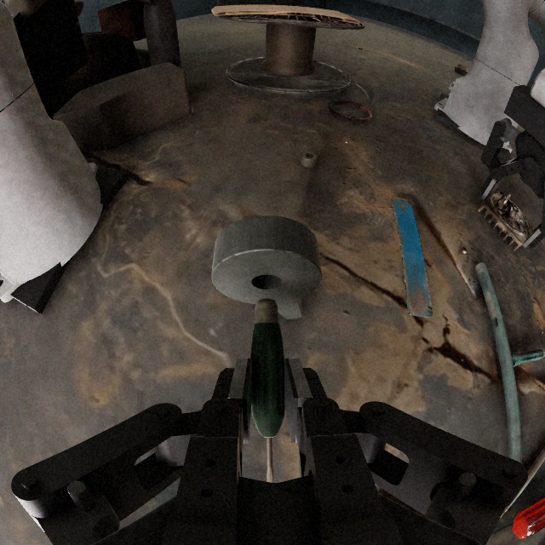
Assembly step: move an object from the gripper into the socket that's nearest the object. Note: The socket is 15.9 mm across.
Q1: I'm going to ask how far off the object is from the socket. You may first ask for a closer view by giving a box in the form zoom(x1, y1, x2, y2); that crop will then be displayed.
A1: zoom(180, 240, 320, 380)
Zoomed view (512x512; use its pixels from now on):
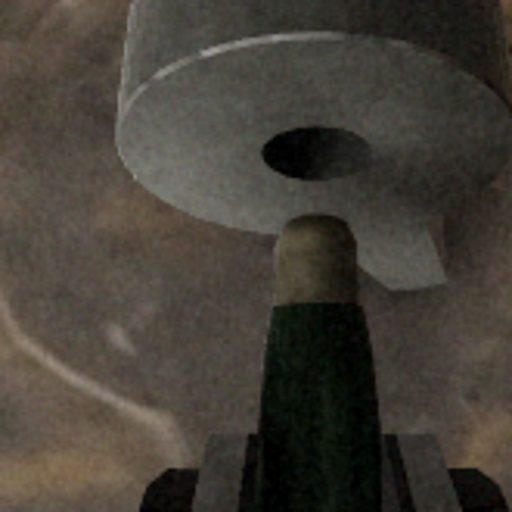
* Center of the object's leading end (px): [316, 215]
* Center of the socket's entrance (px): [317, 154]
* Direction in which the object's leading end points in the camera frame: [-0.02, -0.96, 0.28]
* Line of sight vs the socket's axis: 61.1°
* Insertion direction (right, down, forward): [-0.02, -0.86, 0.51]
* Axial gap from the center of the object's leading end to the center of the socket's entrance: 10.4 mm
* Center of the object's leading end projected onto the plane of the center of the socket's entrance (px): [315, 148]
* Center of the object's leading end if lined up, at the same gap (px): [318, 221]
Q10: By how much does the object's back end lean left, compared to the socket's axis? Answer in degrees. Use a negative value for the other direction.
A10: -0.3
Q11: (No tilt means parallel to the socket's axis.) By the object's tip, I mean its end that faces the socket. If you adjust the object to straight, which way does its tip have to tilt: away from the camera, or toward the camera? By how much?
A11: Away from the camera, 14.8 degrees
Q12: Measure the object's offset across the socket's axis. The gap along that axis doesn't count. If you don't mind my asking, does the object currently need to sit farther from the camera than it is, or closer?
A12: farther
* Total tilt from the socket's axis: 14.8°
